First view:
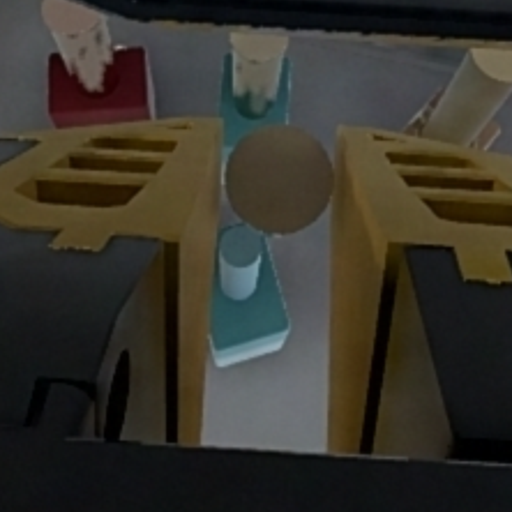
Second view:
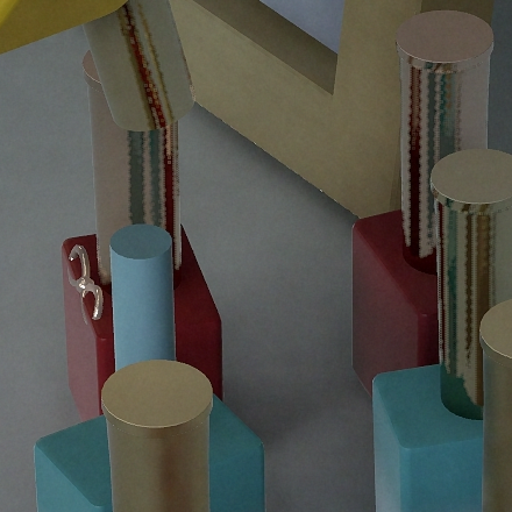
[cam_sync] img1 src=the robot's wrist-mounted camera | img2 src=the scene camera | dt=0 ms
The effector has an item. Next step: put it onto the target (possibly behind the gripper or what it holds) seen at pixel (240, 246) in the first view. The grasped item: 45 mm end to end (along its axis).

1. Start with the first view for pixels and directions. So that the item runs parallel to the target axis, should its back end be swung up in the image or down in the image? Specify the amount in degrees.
up, 13°
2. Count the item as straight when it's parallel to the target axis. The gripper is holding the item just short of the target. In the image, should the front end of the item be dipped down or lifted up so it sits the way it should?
down
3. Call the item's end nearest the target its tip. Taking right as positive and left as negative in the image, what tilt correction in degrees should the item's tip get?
-2°
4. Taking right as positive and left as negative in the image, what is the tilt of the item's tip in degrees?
2°
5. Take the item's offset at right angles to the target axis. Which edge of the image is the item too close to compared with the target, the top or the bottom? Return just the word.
top
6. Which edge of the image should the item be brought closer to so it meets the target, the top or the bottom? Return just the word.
bottom
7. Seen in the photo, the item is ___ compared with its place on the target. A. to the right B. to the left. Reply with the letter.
A
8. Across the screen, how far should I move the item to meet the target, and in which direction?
5 mm to the left
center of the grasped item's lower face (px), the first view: (271, 203)
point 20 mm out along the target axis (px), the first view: (242, 221)
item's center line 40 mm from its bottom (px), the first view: (277, 181)
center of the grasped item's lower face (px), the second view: (153, 105)
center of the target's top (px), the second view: (140, 241)
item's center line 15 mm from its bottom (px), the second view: (127, 20)
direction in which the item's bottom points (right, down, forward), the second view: [0.26, 0.77, 0.59]
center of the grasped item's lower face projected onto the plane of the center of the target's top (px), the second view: (159, 259)
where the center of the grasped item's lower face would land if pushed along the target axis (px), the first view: (264, 240)
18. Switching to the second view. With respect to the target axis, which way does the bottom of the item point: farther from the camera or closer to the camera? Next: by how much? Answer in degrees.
farther, 1°
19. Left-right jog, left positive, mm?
3 mm
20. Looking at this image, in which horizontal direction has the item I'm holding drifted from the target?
To the right.
